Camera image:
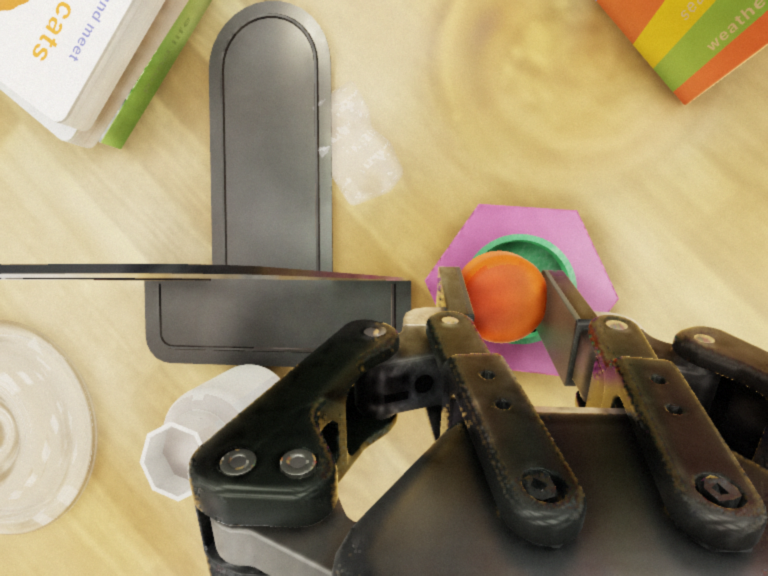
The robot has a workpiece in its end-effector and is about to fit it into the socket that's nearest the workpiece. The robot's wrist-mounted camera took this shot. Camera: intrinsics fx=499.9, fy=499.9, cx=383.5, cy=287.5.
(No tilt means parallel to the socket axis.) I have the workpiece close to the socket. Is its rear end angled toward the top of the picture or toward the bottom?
Bottom
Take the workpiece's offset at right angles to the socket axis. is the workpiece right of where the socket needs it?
no
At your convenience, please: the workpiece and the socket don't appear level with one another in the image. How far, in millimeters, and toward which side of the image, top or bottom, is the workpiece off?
Toward the bottom, 0.9 mm
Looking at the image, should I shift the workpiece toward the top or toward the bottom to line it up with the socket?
Shift it toward the top of the image.
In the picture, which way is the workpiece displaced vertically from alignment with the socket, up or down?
Down
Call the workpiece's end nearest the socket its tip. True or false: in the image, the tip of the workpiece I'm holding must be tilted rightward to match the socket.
True
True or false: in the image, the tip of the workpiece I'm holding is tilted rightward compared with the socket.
False
